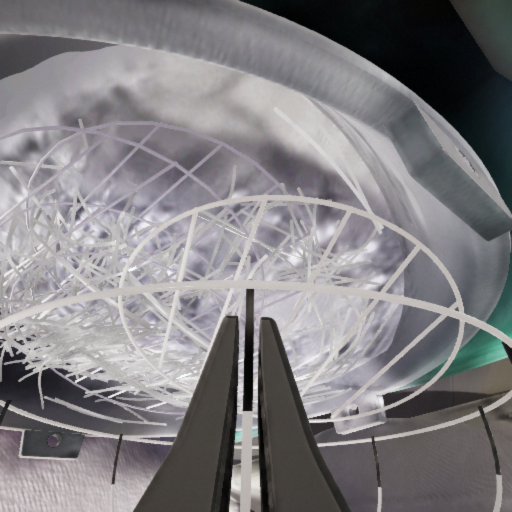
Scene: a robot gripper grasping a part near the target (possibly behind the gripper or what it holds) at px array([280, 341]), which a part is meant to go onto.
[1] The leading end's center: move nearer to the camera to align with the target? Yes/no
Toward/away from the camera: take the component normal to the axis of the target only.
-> yes

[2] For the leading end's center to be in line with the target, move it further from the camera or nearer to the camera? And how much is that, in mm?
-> nearer, 12.6 mm
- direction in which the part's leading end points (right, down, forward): [0.01, -0.82, 0.58]
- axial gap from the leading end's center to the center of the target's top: 33.0 mm

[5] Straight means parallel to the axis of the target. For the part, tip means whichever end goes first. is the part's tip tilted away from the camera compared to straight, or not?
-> no

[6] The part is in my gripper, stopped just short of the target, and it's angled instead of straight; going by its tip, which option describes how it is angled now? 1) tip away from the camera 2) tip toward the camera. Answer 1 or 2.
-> 2
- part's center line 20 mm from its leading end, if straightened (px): (238, 443)
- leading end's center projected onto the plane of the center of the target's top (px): (253, 350)

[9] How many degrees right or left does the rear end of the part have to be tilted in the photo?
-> 8° left.

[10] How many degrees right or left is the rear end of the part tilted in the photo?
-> 8° right.
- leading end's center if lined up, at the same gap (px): (274, 395)
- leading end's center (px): (244, 403)

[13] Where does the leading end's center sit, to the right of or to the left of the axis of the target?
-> left

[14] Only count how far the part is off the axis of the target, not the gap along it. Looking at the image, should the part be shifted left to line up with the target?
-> No
